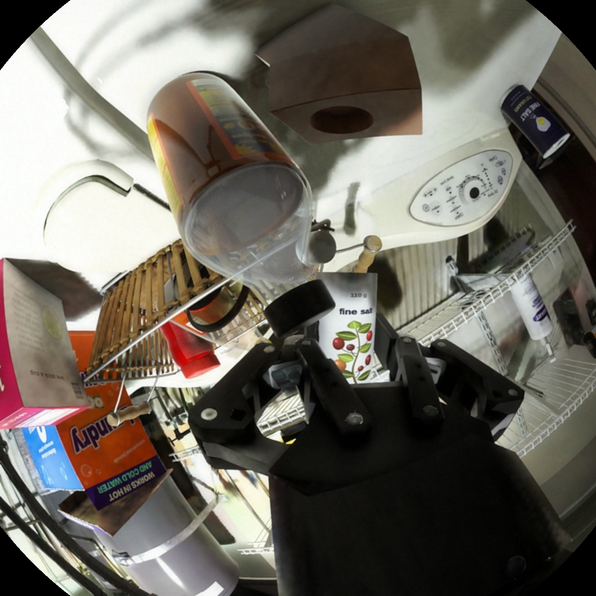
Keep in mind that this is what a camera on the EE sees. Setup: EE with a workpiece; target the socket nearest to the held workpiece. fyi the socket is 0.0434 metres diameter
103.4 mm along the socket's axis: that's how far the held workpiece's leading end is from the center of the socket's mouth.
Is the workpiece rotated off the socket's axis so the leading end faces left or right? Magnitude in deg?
1° right
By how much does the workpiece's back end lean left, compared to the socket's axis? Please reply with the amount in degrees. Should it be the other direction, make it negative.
+1
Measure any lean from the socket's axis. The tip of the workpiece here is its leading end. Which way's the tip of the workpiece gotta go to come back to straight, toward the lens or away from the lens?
Toward
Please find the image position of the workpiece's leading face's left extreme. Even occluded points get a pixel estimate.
(314, 271)
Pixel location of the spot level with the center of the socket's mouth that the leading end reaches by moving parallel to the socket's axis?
(340, 121)
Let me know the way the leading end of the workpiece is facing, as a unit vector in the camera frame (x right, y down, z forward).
[0.01, -0.99, -0.10]
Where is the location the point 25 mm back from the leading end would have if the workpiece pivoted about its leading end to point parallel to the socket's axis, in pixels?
(345, 310)
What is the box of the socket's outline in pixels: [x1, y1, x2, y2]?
[309, 105, 373, 133]
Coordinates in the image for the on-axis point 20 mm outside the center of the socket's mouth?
(343, 147)
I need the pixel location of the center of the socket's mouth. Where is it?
(341, 121)
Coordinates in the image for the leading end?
(346, 272)
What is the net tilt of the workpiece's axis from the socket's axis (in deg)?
6
